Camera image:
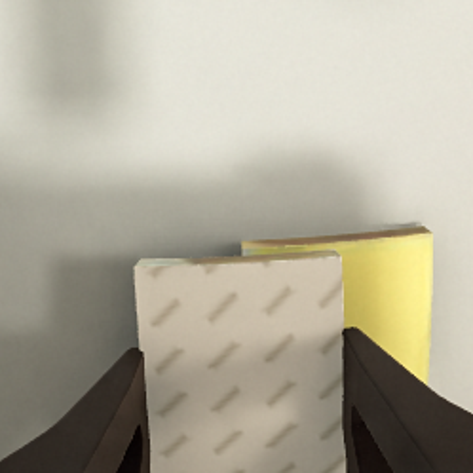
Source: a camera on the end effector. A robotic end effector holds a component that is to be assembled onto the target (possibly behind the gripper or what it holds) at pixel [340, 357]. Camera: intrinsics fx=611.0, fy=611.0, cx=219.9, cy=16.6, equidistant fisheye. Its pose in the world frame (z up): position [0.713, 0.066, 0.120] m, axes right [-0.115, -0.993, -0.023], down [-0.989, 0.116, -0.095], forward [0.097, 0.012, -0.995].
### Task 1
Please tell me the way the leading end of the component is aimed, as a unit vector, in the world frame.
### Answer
[-0.12, 0.01, -0.99]

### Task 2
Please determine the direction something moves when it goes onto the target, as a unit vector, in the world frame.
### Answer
[0.00, 0.00, -1.00]

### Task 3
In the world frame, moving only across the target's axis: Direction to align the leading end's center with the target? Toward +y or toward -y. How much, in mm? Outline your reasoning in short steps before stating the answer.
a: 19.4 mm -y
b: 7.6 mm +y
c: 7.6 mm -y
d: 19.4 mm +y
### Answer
Move to the right ≈ 19.1 mm, along [0.08, -1.00, 0.00]
Move away from the viewer ≈ 3.5 mm, along [-1.00, -0.08, 0.00]
y: 19.1 × -1.0 + 3.5 × -0.08 = -19.4 mm
Final answer: a

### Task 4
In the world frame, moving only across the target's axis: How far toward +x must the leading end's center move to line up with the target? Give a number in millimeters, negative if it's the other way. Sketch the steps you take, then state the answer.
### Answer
Move to the right ≈ 19.1 mm, along [0.08, -1.00, 0.00]
Move away from the viewer ≈ 3.5 mm, along [-1.00, -0.08, 0.00]
x: 19.1 × 0.08 + 3.5 × -1.0 = -2.0 mm
Final answer: -2.0

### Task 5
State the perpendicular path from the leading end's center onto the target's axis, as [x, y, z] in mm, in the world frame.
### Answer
[-1.9, -19.3, 0.0]

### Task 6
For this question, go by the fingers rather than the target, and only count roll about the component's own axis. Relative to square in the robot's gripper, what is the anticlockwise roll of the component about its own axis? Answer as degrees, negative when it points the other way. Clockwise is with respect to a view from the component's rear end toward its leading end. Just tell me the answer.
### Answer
+1

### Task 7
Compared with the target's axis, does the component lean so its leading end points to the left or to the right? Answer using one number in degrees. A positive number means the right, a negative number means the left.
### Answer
-1

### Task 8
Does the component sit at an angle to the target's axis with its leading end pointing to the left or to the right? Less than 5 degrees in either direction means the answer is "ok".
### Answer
ok

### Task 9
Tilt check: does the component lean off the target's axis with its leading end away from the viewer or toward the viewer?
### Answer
away

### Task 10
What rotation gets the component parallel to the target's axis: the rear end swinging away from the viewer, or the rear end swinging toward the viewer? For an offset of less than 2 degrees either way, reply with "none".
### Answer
away

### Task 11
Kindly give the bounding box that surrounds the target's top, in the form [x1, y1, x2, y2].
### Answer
[241, 235, 433, 459]

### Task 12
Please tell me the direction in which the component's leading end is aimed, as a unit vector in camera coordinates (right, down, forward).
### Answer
[0.02, 0.21, 0.98]

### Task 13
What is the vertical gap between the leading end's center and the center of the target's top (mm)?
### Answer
7.7 mm

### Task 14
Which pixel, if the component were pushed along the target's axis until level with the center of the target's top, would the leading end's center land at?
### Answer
[243, 362]
